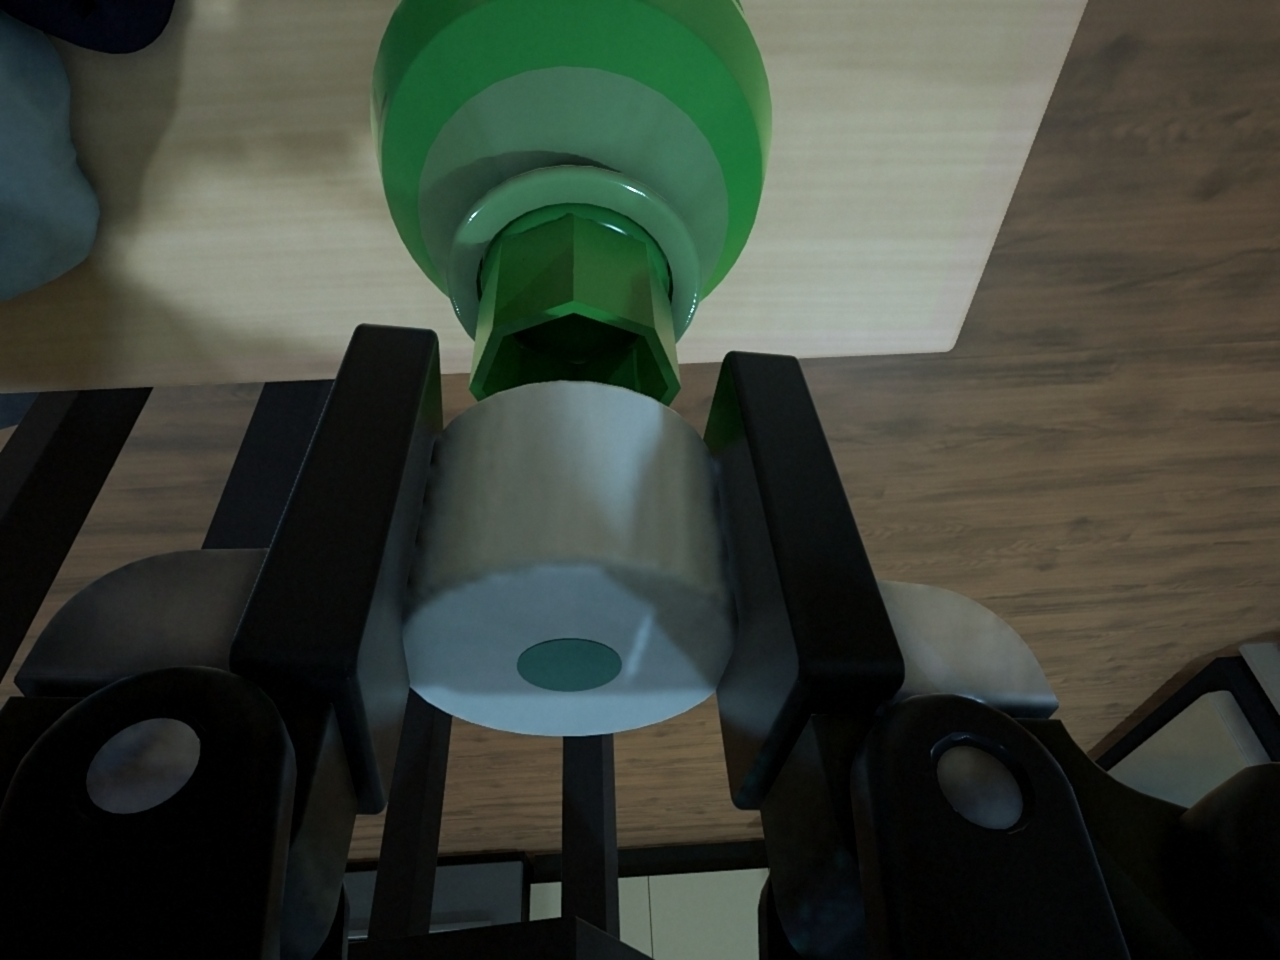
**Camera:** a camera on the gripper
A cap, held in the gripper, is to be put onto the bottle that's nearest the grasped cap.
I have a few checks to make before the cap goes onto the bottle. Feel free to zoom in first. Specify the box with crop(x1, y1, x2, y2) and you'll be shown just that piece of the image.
crop(340, 210, 980, 850)
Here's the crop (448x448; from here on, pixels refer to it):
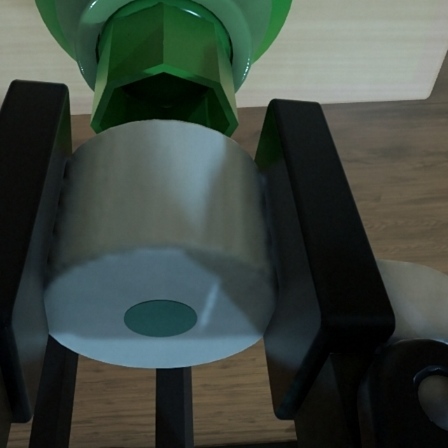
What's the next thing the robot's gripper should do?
Swing the cap's tail end 2° to the far side, pivoting on its leading end. Then slide it straight on.
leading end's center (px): [162, 194]
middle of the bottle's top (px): [165, 124]
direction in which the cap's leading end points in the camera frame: [-0.05, -0.74, 0.67]
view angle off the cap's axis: 48°
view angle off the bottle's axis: 43°
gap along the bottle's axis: 15.2 mm
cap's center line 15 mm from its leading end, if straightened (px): [162, 282]
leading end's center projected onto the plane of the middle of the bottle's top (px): [163, 124]
